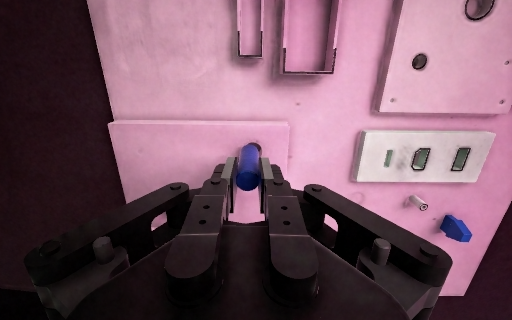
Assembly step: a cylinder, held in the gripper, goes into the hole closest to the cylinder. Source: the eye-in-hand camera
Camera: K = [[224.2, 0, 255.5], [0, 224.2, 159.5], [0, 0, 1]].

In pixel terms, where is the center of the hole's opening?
(252, 151)

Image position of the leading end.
(249, 152)

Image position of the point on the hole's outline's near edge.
(253, 142)

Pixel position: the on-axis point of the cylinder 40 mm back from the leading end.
(247, 175)

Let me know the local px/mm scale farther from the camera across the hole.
1.1

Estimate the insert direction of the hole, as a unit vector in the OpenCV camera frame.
[0.00, -0.37, 0.93]

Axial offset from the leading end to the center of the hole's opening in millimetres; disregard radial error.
Unclear at this size: about 0 to 19 mm. A closer look would settle it.

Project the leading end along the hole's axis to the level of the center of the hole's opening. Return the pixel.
(249, 151)

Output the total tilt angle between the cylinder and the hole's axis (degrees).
2°
